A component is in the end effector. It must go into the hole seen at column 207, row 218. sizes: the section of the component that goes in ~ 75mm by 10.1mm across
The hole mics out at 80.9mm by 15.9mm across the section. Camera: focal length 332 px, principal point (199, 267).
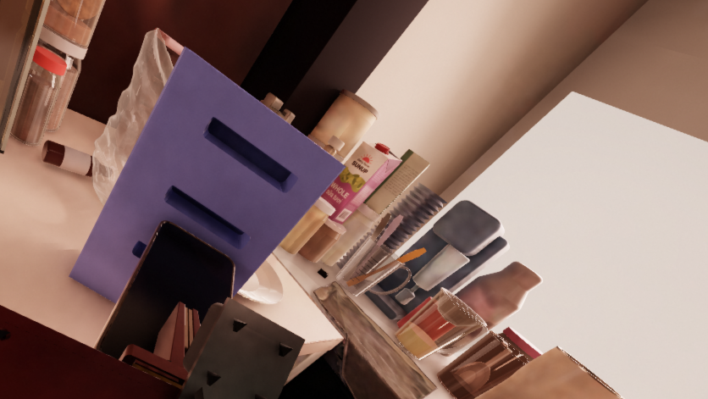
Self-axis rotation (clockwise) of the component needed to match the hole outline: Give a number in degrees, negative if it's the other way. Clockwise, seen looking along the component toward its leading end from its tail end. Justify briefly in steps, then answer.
Across its leading end, its midline runs from (166, 223) to (228, 260)
Matched to the hole, that would run from (166, 223) to (228, 260)
So it's rolled about 0°
Answer: 0
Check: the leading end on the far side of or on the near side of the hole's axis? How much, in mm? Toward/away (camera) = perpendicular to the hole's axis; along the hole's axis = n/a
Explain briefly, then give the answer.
Leading end at (197, 242), hole at (207, 218)
Gap along the axis ≈ 4.0 mm
Pushed straight in, it lands at (198, 240)
Its miss has a component of 23.4 px to the far side
Scale that way ≈ 1.07 px/mm
Offset = 23.4 / 1.07 = 21.9 mm
Answer: Far side, 21.9 mm
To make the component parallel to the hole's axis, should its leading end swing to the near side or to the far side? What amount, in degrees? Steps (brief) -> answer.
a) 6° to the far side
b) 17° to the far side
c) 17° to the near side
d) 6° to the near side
If it were straight, the component would be seen about 25° from end-on
It's seen about 31° from end-on
Its tail end leans 31 - 25 = 6° to the far side, so its leading end points to the near side
Answer: a
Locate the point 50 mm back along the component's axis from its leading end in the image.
(188, 275)
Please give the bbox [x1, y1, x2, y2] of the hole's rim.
[162, 184, 251, 251]
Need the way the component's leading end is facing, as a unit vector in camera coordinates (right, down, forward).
[0.14, -0.56, 0.82]
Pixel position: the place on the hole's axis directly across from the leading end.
(206, 220)
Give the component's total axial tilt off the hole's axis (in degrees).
6°
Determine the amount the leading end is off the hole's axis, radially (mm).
21.9 mm
